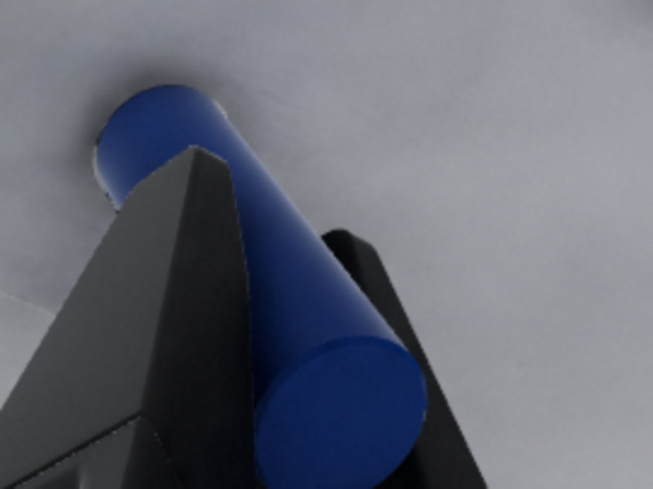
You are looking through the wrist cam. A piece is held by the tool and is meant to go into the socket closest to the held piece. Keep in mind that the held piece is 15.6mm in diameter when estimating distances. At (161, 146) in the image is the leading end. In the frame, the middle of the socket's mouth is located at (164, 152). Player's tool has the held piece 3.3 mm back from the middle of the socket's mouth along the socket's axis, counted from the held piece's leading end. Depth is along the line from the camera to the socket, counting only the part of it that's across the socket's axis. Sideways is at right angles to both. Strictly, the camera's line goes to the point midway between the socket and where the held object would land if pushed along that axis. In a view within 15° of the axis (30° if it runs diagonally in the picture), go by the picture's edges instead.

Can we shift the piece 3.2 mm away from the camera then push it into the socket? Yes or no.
No. Tilt the piece's rear end 3 degrees left and 3 degrees away from the camera, pivoting on its leading end. Then make that move, and guide it straight in.
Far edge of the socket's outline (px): (191, 204)
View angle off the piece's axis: 32 degrees
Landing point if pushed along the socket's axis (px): (154, 131)
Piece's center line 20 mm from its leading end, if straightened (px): (214, 250)
